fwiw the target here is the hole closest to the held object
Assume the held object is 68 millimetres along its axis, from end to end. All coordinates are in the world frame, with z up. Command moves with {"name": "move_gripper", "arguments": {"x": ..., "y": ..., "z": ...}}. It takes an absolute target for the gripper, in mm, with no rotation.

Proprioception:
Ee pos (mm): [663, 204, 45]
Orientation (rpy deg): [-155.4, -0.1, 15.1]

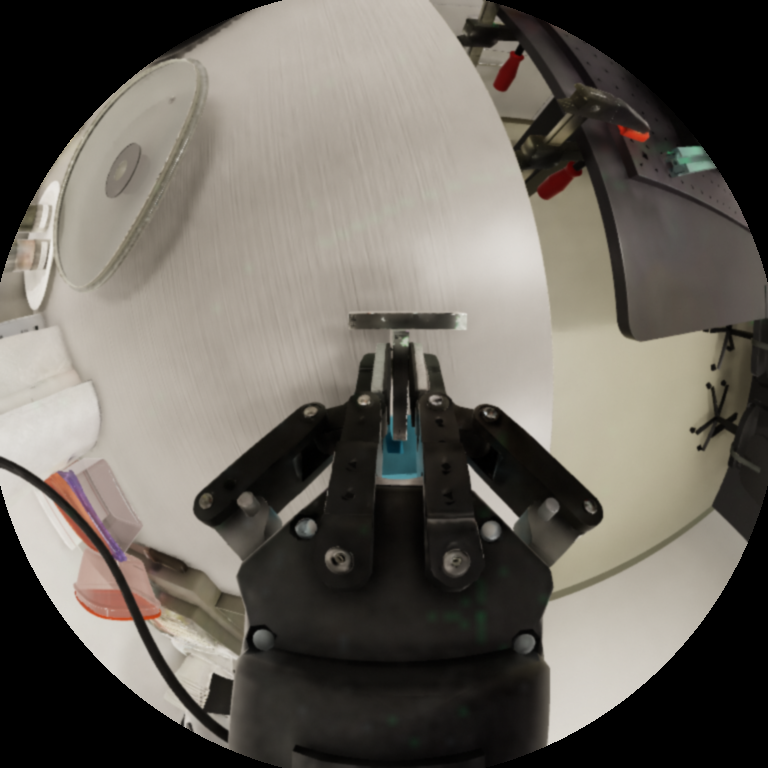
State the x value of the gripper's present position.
663
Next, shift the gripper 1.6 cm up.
{"name": "move_gripper", "arguments": {"x": 663, "y": 204, "z": 61}}
